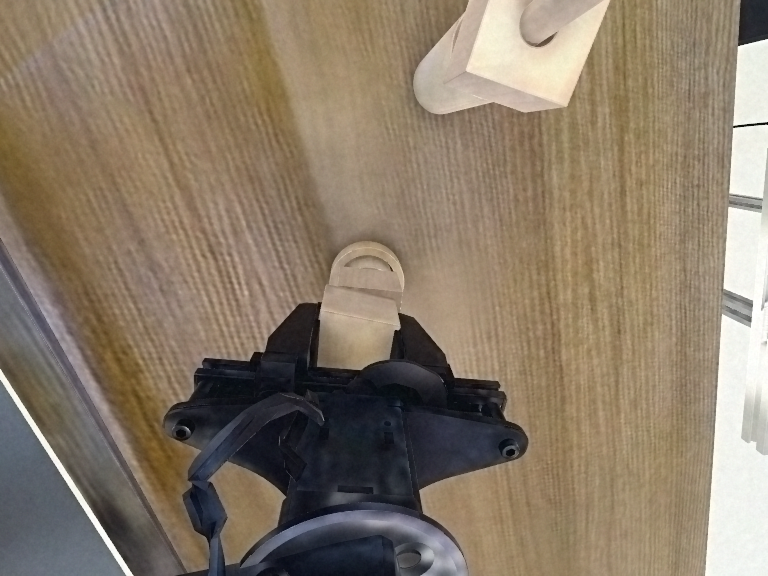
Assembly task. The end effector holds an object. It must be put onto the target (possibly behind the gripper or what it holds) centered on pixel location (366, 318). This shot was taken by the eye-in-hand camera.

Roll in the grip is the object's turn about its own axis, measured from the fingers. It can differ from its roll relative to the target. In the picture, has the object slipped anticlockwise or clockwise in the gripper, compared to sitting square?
clockwise
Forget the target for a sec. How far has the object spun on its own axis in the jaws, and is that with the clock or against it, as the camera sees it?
7 degrees with the clock
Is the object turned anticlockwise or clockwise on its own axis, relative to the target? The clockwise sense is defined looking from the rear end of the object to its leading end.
clockwise
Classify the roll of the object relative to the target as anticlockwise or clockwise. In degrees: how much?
7° clockwise
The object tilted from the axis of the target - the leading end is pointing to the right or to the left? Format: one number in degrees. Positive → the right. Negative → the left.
1
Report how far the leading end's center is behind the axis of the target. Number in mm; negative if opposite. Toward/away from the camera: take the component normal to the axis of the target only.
-0.3
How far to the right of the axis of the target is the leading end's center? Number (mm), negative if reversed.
-6.0
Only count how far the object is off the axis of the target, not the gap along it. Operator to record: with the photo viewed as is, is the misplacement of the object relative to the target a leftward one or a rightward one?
Leftward
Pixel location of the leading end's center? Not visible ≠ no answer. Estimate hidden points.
[353, 320]
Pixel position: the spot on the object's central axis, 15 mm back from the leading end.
[353, 335]
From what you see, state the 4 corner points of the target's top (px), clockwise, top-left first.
[336, 285], [403, 291], [395, 350], [331, 345]
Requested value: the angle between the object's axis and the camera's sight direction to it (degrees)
24
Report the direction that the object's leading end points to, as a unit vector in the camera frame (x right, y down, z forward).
[-0.06, -0.33, 0.94]
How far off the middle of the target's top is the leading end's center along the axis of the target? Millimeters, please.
2.3 mm
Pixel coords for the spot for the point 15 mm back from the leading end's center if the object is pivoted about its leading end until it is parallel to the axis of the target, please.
[353, 335]
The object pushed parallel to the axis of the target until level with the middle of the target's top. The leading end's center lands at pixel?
[353, 318]
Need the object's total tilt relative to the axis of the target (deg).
1
